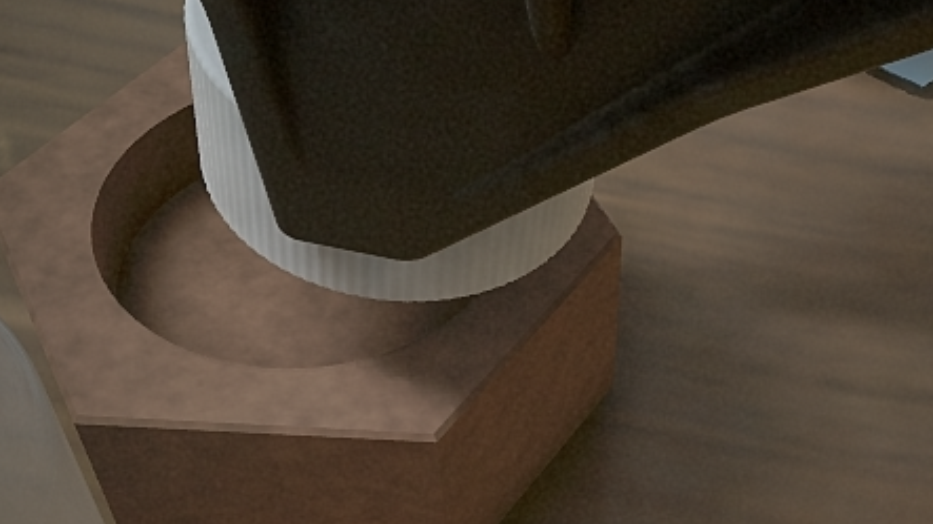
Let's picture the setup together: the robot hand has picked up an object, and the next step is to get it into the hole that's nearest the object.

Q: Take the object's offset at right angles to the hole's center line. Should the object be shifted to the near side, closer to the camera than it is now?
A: No
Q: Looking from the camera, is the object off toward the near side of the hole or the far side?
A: Near side
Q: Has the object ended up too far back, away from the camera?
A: No
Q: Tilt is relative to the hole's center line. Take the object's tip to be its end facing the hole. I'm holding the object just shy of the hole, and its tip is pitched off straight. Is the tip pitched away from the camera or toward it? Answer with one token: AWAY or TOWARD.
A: AWAY
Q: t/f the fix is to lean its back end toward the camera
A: false
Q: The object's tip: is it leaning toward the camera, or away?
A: away
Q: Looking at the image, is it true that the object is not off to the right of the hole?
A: No
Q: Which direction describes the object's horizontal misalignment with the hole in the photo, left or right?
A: Right
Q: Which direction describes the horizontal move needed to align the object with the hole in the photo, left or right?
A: Left
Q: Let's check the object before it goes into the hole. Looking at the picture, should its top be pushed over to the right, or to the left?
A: Left
